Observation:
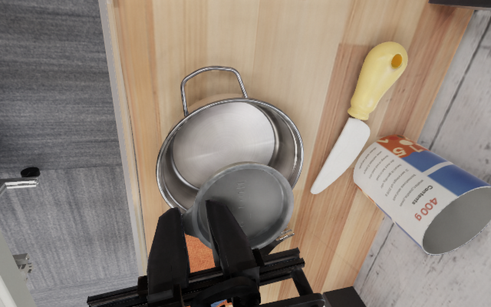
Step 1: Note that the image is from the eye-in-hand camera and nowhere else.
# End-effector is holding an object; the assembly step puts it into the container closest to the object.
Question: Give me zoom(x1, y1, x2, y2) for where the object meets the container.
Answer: zoom(90, 47, 350, 307)
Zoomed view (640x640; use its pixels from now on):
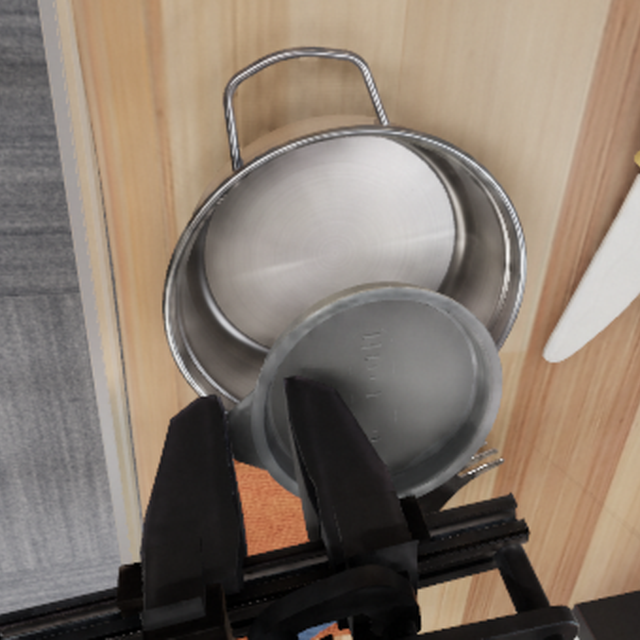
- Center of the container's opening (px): (357, 306)
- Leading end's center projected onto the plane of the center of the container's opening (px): (361, 356)
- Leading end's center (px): (374, 389)
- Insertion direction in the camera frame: [-0.26, -0.48, 0.84]
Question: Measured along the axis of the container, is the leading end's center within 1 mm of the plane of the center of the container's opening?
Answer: No
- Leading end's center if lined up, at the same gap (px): (371, 337)
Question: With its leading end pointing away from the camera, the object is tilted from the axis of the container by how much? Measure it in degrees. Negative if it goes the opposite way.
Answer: 7
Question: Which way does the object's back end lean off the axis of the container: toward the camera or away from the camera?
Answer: Toward
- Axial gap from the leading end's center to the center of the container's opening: 14.1 mm
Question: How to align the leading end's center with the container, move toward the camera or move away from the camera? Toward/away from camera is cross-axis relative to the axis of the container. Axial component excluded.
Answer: Toward
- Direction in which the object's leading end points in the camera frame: [-0.26, -0.36, 0.90]
